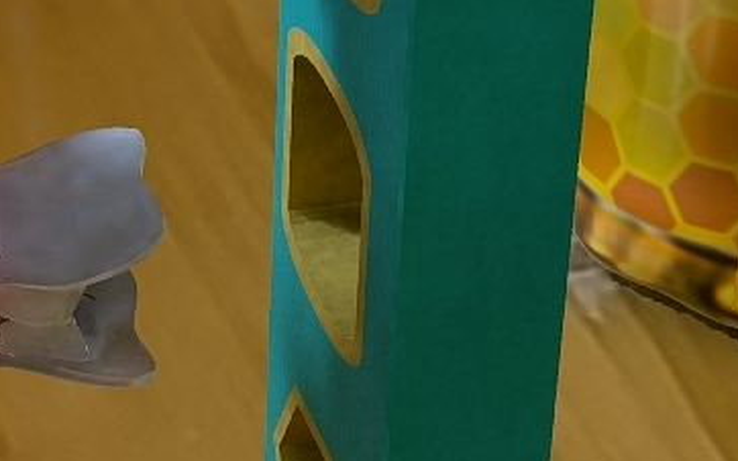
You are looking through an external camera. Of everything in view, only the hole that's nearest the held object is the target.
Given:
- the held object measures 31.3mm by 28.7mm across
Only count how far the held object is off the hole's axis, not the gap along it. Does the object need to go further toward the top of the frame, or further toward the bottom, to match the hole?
Further toward the top
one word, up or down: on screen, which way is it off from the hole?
down
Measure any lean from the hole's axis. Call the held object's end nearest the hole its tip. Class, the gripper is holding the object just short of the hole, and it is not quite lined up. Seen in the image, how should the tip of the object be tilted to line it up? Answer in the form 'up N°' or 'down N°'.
up 3°
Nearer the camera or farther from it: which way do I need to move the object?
Nearer the camera.
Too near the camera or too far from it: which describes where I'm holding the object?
Too far from it.
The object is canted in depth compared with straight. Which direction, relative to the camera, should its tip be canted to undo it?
Away from the camera
